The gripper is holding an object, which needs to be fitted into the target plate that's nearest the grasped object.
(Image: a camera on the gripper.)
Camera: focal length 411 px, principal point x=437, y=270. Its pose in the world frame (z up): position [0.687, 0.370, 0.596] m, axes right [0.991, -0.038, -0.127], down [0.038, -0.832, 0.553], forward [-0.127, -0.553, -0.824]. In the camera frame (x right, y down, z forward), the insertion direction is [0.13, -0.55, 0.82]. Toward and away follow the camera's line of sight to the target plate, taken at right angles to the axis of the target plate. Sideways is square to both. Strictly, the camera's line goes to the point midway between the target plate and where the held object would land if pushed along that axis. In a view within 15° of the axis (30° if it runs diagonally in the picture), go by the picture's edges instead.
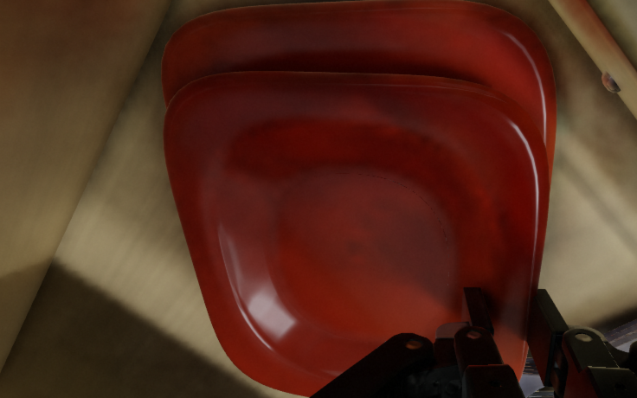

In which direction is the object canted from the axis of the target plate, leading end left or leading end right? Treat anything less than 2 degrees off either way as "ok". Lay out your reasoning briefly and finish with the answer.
Leading end at x=362, y=260
10 mm back along its center line: x=354, y=271
If it were straight, that would be at x=355, y=273
The difference has a component of 2.5 px left
At about 2.4 px/mm, that's 2.5 / 2.4 = 1.0 mm
Its back end leans asin(1.0 / 10) = 6° that way, so its leading end points right
Answer: right
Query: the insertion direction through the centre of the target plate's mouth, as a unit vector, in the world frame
[0.00, 0.00, -1.00]
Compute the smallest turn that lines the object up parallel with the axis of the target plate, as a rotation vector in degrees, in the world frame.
[6, 3, 0]
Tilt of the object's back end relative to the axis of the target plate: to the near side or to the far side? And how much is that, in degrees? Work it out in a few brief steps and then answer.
If it were straight, the object would be seen about 37° from end-on
It's seen about 34° from end-on
Its back end leans 37 - 34 = 3° to the near side, so its leading end points to the far side
Answer: near side, 3 degrees
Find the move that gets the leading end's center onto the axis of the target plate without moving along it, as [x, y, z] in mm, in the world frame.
[-0.1, 16.5, 0.0]
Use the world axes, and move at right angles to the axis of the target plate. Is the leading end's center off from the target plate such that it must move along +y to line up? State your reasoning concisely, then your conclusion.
Move right ≈ -9.0 mm, along [0.84, -0.54, 0.00]
Move to the far side ≈ -13.8 mm, along [-0.54, -0.84, 0.00]
y: -9.0 × -0.54 + -13.8 × -0.84 = 16.5 mm
Answer: yes
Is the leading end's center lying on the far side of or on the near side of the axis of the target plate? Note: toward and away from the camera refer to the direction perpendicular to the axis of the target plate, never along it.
far side
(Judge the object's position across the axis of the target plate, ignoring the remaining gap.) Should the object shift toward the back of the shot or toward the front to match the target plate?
Toward the front
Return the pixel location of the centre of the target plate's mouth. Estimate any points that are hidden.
x=363, y=217
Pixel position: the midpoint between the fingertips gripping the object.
x=502, y=309
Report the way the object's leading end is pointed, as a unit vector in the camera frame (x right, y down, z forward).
[0.19, -0.46, 0.87]
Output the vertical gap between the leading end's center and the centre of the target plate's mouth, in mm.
10.0 mm
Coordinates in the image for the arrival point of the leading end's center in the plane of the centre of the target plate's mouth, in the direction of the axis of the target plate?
x=368, y=249
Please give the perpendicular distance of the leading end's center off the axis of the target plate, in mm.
16.5 mm
